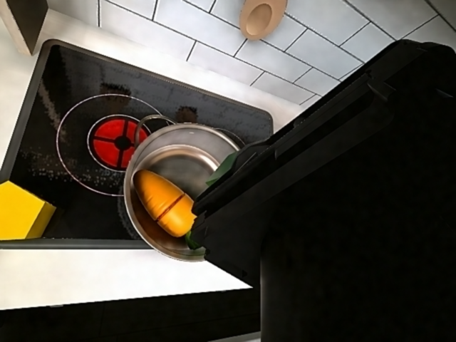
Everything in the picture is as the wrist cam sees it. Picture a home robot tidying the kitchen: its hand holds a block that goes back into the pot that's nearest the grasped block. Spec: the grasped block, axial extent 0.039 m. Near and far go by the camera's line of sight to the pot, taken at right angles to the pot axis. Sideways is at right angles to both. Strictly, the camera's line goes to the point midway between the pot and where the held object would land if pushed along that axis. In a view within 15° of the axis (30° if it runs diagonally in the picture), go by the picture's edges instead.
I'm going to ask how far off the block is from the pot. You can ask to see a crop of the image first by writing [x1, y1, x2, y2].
[120, 30, 400, 310]
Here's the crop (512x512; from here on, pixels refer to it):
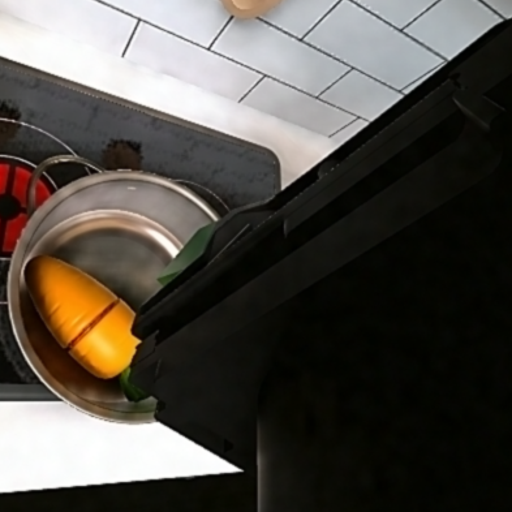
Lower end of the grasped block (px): (196, 272)
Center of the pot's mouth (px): (147, 288)
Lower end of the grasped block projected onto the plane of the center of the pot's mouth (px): (187, 276)

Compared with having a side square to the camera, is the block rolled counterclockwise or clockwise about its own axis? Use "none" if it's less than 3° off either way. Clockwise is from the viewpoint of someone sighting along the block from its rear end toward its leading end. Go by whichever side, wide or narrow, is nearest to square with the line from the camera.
Counterclockwise

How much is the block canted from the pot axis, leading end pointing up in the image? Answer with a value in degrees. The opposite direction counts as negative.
4

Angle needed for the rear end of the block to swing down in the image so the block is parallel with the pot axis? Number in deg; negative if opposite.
-4

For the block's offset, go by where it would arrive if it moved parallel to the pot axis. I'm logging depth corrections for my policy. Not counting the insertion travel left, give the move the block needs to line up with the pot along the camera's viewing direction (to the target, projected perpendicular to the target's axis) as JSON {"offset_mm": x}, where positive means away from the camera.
{"offset_mm": -23}
